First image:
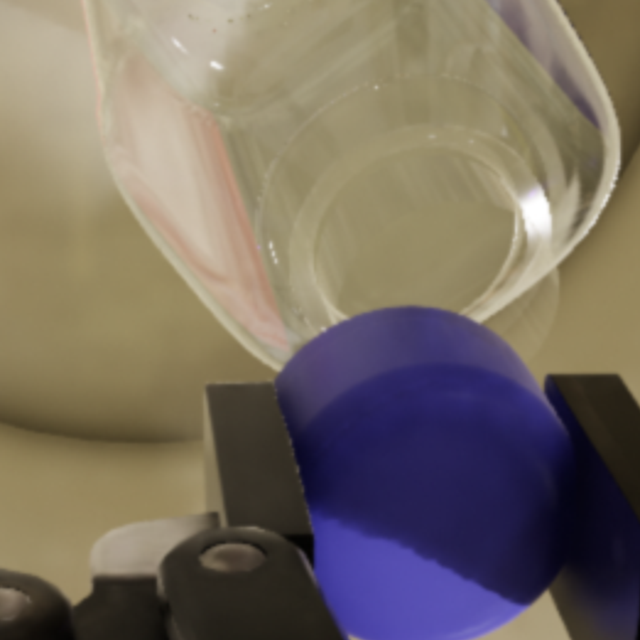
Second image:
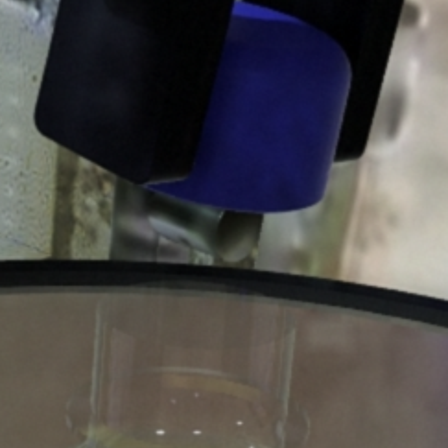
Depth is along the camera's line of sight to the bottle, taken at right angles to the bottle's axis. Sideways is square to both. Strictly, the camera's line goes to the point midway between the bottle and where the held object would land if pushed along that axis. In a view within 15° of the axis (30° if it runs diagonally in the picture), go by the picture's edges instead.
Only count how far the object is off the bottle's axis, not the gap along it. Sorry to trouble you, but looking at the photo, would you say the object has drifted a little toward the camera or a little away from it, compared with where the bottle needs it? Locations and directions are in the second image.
away
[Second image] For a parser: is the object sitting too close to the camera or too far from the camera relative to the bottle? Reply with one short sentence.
It is too far from the camera.
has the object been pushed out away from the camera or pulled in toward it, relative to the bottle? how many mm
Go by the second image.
pushed out away from the camera, 11.5 mm
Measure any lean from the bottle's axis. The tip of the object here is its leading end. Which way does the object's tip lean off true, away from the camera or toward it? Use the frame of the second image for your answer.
Away
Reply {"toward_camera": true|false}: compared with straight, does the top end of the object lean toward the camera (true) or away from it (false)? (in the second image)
{"toward_camera": true}
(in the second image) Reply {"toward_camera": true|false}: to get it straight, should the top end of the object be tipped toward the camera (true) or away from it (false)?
{"toward_camera": false}
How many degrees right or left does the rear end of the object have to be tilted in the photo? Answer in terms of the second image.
8° left.
